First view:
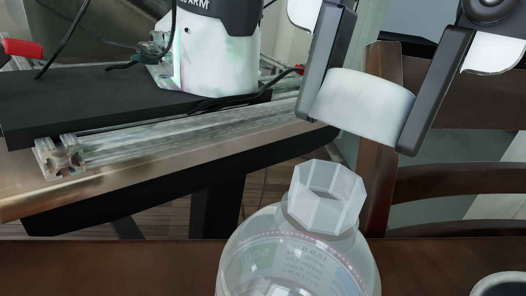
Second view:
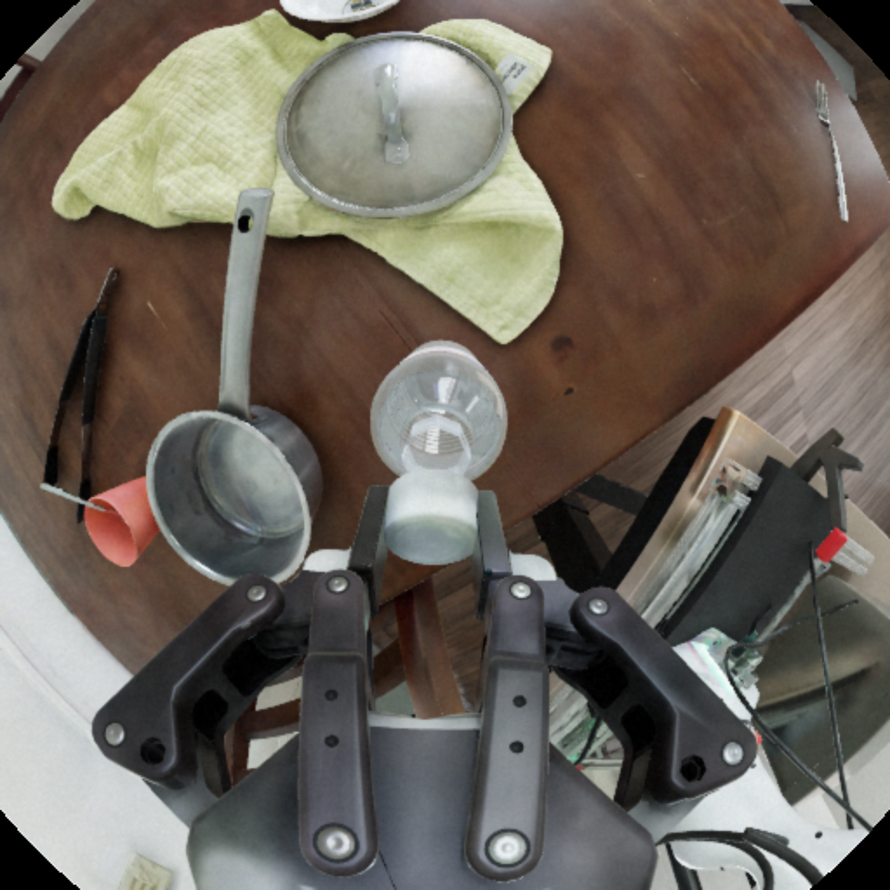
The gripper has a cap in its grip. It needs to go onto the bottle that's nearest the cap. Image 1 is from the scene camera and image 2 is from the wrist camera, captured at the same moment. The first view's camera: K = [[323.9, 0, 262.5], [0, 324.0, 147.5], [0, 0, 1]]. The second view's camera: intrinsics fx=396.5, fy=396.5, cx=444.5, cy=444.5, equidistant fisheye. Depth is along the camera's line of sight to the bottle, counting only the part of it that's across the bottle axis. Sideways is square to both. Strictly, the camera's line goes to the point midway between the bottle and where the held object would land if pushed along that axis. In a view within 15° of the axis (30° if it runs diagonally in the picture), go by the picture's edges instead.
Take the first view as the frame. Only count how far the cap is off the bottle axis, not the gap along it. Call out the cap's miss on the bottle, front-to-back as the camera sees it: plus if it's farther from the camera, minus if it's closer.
+9 mm
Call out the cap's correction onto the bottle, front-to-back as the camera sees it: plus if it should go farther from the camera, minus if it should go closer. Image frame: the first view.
-9 mm
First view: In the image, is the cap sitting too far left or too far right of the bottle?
Right
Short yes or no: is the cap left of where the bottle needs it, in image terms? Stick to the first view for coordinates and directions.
No
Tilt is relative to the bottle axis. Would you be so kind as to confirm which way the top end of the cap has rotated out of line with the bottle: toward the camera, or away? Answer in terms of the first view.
Away
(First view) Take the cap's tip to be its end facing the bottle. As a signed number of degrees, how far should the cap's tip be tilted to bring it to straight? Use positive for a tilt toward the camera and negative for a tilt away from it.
-25.3°
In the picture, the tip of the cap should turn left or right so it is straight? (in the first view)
right
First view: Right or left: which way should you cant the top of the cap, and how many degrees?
Left, 3.1 degrees
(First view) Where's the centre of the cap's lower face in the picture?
x=351, y=131
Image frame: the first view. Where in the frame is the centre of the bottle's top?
x=330, y=179
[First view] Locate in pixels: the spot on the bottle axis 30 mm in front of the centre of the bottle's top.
x=358, y=94
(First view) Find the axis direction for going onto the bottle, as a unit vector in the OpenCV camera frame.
[-0.16, 0.85, 0.51]
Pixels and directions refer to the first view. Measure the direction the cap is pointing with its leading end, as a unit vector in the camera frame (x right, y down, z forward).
[-0.34, 0.93, 0.12]
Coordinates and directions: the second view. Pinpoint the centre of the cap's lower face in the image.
x=433, y=499
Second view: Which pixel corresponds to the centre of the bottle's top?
x=435, y=457
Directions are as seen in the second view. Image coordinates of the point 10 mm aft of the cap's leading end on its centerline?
x=432, y=524
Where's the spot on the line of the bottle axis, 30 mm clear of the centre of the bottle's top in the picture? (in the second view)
x=433, y=493
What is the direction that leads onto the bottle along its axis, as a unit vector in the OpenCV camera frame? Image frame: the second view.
[0.00, -0.31, 0.95]
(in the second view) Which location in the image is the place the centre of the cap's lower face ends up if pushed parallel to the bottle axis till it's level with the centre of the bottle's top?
x=434, y=482
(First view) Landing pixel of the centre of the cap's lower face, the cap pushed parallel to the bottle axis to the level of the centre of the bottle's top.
x=339, y=167
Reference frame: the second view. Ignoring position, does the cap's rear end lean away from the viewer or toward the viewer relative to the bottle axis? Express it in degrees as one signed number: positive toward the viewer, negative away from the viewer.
-25.4
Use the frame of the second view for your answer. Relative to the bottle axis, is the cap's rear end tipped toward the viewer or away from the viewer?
away
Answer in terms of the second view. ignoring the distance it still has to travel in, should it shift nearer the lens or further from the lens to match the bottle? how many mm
nearer the lens, 9 mm
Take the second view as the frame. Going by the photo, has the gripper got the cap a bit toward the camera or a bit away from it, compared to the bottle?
A bit away from the camera, 9 mm.
